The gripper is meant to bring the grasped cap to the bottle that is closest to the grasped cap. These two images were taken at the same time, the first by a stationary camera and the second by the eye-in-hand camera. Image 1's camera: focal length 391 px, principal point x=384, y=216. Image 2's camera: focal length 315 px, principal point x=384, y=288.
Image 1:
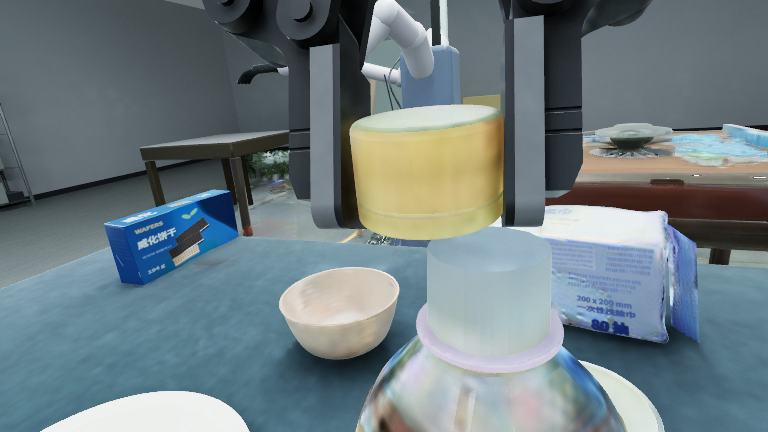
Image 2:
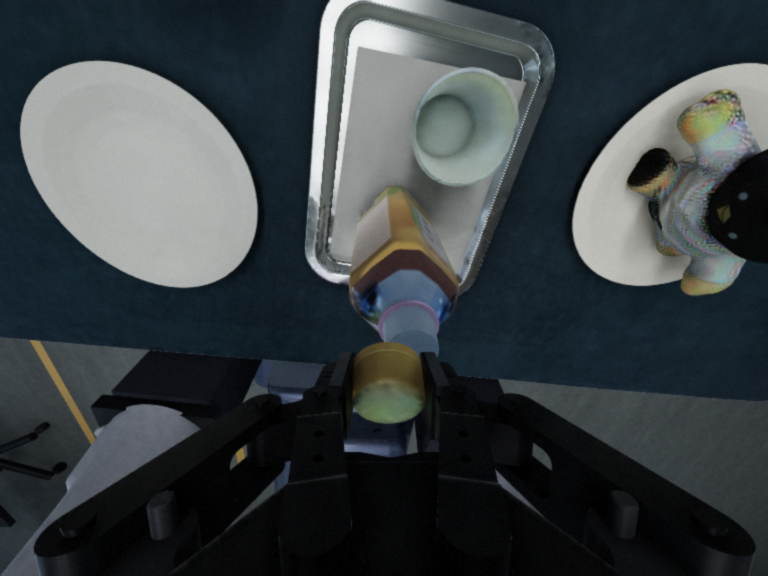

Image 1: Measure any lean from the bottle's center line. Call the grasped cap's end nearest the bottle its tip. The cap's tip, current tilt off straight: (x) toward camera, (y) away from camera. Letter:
y
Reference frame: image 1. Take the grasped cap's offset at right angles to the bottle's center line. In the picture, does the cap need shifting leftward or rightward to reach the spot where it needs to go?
It needs shifting rightward.
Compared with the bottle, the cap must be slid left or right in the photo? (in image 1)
Right
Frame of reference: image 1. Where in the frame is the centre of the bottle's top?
x=487, y=245
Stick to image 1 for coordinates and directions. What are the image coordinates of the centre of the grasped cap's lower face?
x=429, y=209
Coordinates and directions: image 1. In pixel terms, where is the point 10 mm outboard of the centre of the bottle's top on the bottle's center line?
x=486, y=203
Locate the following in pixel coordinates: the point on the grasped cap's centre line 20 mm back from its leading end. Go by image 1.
x=423, y=120
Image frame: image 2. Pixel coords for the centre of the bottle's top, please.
x=412, y=351
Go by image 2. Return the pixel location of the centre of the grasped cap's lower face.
x=387, y=365
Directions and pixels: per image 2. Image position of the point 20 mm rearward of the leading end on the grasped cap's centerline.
x=388, y=401
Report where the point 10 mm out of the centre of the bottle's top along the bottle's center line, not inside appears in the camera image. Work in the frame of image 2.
x=413, y=365
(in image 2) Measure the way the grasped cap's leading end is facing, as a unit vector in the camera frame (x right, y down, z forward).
[-0.01, -0.58, 0.82]
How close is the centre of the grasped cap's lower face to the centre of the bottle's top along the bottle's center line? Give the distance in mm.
8.9 mm
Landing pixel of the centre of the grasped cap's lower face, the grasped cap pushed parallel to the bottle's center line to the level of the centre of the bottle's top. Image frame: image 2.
x=387, y=352
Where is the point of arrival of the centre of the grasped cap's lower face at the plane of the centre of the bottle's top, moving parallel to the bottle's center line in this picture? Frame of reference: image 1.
x=431, y=246
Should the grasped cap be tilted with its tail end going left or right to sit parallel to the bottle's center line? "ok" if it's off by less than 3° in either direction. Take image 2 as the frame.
ok
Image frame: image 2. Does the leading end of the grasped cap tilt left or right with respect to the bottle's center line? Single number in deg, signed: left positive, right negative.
0
